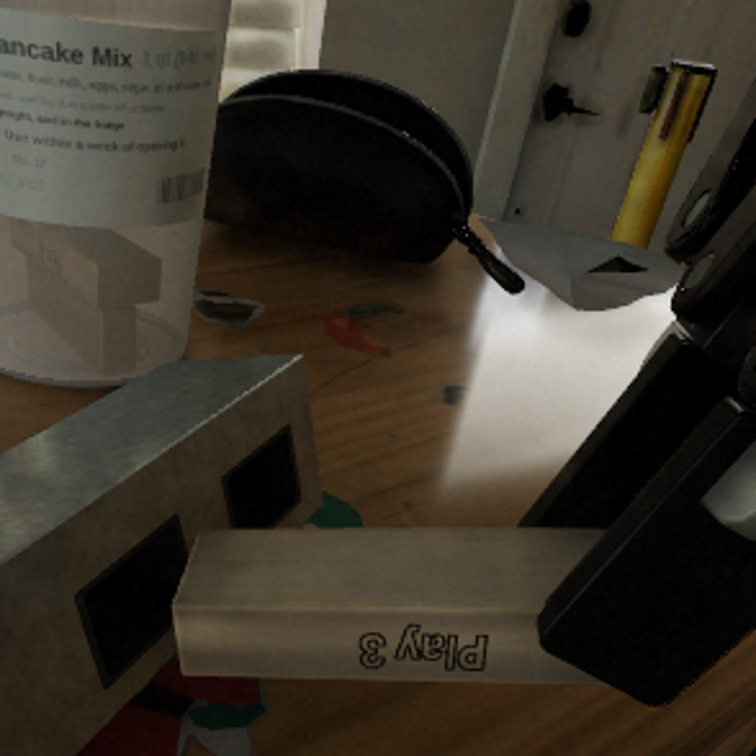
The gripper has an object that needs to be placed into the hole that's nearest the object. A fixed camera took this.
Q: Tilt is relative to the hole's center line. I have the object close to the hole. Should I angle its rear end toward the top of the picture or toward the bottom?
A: Bottom
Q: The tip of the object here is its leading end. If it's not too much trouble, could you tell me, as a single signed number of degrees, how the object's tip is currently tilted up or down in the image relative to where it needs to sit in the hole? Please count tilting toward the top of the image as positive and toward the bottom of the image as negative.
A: -5°
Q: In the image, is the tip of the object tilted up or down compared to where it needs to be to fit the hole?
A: down
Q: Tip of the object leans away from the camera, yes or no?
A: No
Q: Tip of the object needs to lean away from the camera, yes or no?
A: Yes
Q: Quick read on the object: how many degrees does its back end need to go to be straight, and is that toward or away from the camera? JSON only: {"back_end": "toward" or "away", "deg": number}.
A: {"back_end": "toward", "deg": 21}
